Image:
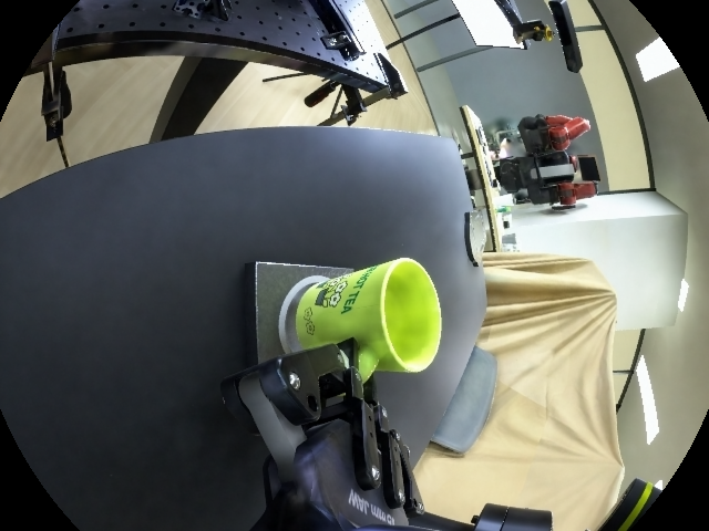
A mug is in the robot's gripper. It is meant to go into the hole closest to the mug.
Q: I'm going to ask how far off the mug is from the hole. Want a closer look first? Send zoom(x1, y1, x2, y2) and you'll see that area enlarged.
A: zoom(220, 210, 420, 410)
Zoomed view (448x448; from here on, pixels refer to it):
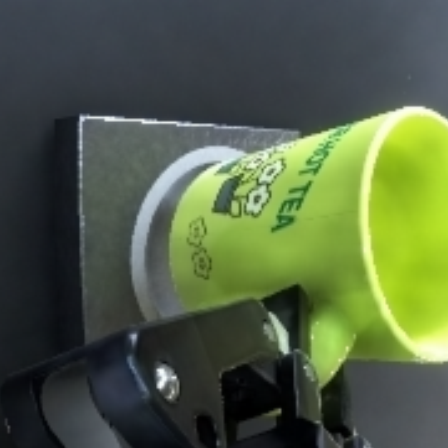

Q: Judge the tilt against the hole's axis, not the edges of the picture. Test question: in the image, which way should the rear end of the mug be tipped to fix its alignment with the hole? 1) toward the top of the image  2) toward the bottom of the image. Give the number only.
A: 2

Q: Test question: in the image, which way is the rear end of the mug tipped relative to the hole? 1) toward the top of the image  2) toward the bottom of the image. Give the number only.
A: 1

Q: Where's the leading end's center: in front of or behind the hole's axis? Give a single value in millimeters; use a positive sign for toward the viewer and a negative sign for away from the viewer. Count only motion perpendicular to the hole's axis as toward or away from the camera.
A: +1

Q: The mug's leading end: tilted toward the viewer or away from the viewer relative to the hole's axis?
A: Away

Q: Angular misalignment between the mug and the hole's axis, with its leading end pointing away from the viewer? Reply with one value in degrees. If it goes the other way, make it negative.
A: +4
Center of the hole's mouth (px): [221, 253]
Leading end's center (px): [247, 254]
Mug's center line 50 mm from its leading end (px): [336, 245]
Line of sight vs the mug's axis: 42 degrees
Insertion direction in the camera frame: [-0.77, 0.06, 0.64]
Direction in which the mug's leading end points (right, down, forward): [-0.73, 0.22, 0.65]
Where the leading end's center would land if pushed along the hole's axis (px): [219, 251]
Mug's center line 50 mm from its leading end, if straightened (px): [341, 265]
